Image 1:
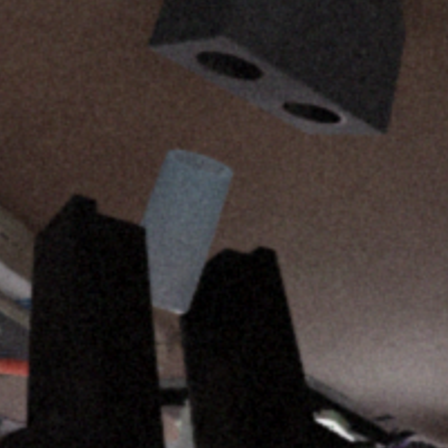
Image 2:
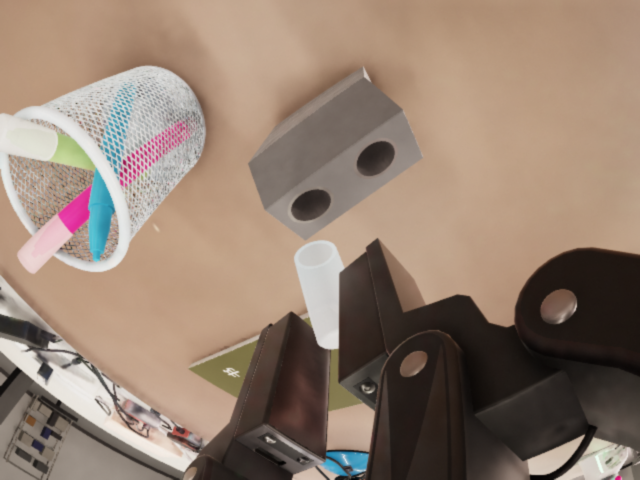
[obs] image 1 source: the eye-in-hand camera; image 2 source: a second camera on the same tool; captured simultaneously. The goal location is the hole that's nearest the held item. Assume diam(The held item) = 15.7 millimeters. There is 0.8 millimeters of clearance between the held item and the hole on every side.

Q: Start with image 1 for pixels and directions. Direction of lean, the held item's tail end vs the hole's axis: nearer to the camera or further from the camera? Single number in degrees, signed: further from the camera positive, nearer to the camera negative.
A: -6
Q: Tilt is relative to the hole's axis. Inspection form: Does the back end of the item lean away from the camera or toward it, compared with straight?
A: The back end leans 6° toward the camera.
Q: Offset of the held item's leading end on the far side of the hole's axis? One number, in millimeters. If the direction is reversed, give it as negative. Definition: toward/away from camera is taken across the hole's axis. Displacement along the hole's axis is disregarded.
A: -8.5
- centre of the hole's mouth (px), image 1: (229, 66)
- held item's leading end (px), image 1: (199, 163)
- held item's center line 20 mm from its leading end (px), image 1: (170, 248)
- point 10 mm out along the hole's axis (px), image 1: (217, 103)
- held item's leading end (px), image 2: (315, 255)
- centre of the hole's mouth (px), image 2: (311, 205)
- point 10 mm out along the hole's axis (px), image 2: (319, 222)
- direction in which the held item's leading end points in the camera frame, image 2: [-0.26, -0.73, 0.63]
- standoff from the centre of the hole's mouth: 26.4 mm
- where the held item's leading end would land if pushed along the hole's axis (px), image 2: (292, 205)
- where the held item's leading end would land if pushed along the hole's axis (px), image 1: (233, 55)
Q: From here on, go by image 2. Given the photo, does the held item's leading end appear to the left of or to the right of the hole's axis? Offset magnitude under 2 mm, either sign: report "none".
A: left
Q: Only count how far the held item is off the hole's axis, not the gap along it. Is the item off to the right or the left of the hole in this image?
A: The left
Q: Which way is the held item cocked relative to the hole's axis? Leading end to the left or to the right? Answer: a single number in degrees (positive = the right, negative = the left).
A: 5
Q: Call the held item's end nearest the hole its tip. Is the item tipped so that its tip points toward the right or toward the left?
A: Its tip points toward the right.
